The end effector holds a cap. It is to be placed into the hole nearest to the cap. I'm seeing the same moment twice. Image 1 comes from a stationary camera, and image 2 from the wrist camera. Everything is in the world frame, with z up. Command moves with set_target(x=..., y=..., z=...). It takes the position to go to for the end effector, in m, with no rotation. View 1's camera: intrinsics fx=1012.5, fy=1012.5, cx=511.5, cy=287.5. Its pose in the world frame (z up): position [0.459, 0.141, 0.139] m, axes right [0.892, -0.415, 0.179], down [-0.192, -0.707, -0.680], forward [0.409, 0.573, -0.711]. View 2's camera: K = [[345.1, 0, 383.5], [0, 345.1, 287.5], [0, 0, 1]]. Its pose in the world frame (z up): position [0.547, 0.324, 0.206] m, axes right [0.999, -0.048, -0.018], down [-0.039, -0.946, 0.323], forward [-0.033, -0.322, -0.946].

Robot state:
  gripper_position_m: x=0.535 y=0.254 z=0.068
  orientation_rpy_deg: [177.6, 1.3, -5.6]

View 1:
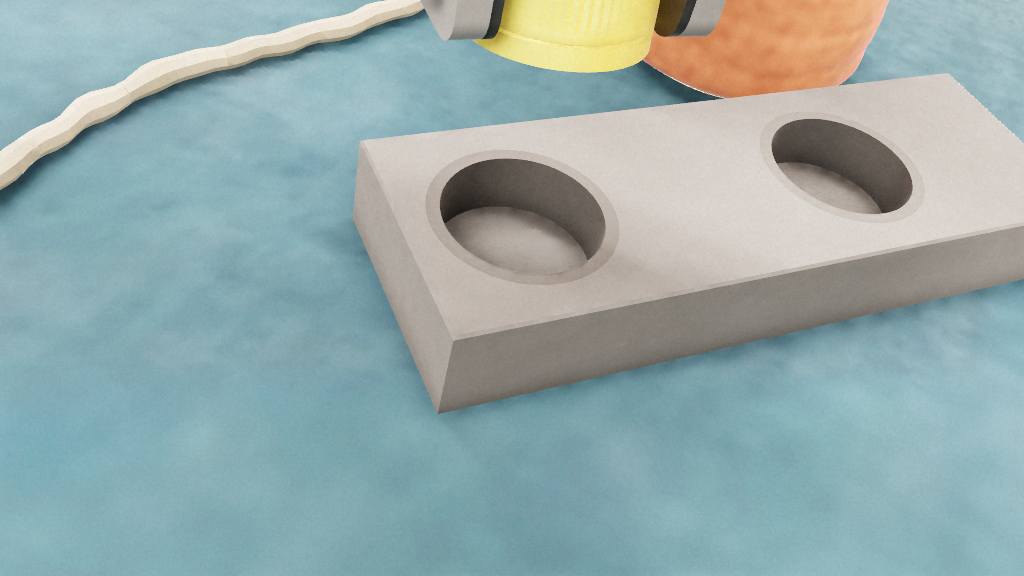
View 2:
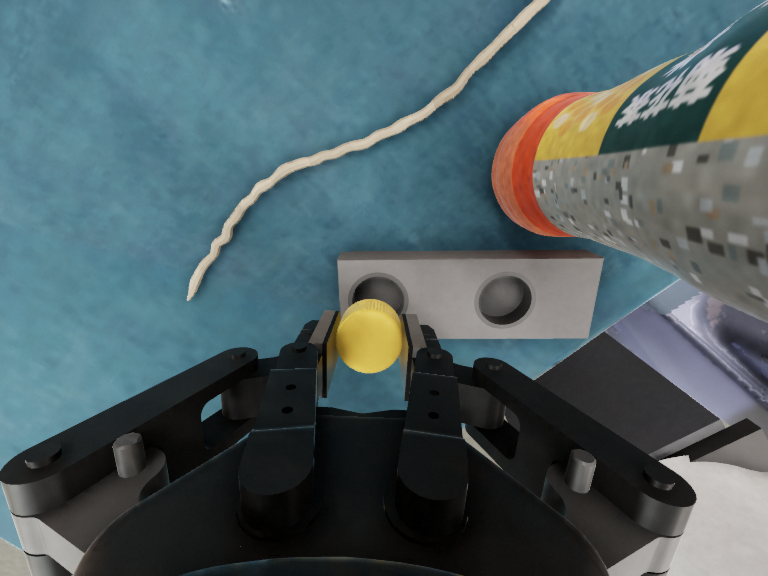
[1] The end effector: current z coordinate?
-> 0.068

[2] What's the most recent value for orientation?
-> [177.6, 1.3, -5.6]

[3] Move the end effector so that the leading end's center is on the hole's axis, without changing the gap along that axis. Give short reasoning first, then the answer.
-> Now at x=0.535 y=0.254 z=0.068
Move by x=0.002 y=-0.001 z=0.000
x: 0.535 + 0.002 = 0.537
y: 0.254 - 0.001 = 0.253
z: 0.068 + 0.000 = 0.068
So: set_target(x=0.537, y=0.253, z=0.068)
